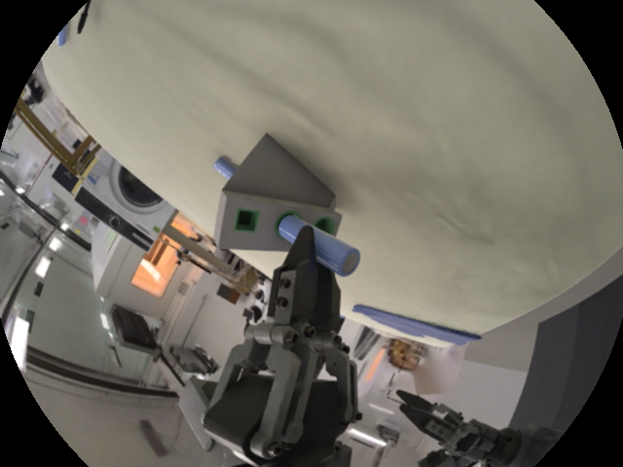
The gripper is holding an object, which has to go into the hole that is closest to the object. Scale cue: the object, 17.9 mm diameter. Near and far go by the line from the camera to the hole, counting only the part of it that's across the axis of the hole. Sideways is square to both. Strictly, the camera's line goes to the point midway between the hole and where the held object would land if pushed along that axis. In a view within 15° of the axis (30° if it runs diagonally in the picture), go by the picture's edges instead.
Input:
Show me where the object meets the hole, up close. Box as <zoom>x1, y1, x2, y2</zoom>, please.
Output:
<zoom>240, 190, 350, 300</zoom>
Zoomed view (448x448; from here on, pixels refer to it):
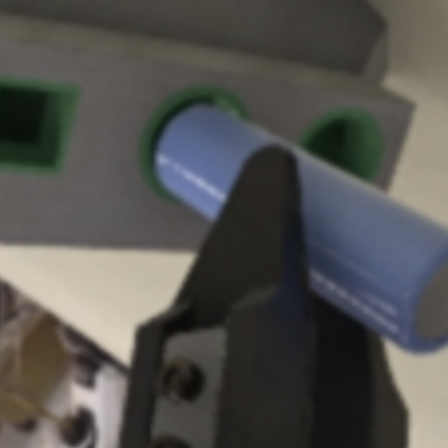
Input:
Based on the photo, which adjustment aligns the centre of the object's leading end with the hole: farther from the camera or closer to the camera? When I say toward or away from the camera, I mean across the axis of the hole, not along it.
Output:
Farther
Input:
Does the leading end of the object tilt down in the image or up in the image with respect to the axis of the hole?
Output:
Down
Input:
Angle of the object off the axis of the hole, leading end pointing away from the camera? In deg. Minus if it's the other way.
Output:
-3
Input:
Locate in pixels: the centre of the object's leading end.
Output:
[194, 149]
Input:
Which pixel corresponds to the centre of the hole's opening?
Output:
[197, 145]
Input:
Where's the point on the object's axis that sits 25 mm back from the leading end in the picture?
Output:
[274, 197]
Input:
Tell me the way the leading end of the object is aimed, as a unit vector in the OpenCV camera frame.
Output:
[-0.60, -0.34, 0.72]
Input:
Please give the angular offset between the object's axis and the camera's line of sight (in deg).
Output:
38
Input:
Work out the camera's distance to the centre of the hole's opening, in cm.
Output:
17.7 cm
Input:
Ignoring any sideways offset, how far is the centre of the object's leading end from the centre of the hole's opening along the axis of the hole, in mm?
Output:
6.8 mm
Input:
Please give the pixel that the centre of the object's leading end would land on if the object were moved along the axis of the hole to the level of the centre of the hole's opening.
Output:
[179, 137]
